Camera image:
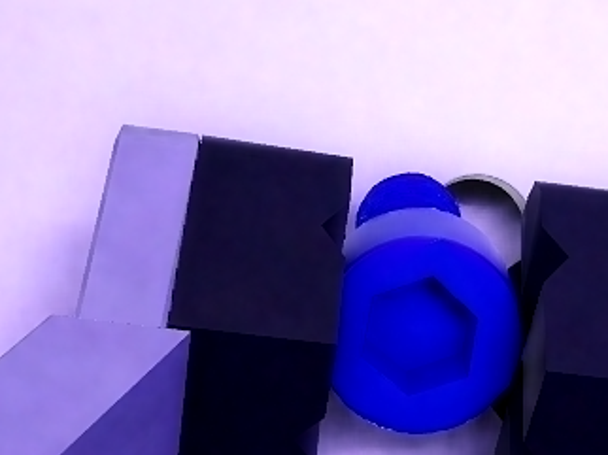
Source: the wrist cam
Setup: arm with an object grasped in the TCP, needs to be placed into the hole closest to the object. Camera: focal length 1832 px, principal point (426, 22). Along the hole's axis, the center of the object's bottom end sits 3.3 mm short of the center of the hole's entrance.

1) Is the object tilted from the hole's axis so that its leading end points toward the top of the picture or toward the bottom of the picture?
Up
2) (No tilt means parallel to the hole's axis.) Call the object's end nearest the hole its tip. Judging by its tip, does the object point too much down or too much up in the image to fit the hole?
up
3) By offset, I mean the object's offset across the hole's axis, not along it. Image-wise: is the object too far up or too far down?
Too far up
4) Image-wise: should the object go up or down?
Down
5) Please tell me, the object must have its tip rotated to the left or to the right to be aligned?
To the right.
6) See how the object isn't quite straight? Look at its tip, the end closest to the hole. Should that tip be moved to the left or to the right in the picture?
Right
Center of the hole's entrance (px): (477, 232)
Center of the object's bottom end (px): (408, 224)
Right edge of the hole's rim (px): (534, 232)
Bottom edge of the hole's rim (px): (477, 290)
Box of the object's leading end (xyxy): [355, 172, 461, 275]
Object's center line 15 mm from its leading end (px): (415, 276)
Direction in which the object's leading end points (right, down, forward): [-0.04, -0.13, 0.99]
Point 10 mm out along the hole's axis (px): (480, 233)
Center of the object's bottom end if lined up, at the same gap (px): (478, 232)
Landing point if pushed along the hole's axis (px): (409, 223)
